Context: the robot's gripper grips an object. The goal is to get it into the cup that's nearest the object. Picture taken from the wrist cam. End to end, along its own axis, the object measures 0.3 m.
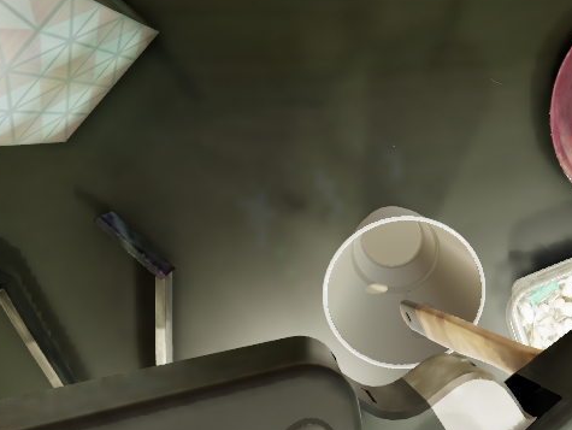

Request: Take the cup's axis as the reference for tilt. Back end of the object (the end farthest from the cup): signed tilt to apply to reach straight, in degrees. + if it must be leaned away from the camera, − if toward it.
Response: 12°
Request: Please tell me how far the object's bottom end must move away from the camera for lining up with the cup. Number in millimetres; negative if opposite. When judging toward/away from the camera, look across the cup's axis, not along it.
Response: -4
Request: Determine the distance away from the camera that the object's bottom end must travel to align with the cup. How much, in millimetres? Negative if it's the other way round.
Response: -4
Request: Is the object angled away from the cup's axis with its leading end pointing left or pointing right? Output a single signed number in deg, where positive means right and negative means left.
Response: -11
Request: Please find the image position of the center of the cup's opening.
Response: (407, 295)
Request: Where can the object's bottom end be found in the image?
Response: (407, 314)
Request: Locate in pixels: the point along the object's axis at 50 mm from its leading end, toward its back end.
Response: (430, 325)
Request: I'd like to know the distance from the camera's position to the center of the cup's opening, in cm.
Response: 31.7 cm
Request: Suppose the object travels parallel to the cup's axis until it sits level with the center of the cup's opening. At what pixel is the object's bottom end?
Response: (404, 303)
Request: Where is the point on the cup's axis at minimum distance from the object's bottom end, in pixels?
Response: (410, 306)
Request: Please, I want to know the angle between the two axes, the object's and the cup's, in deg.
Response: 16°
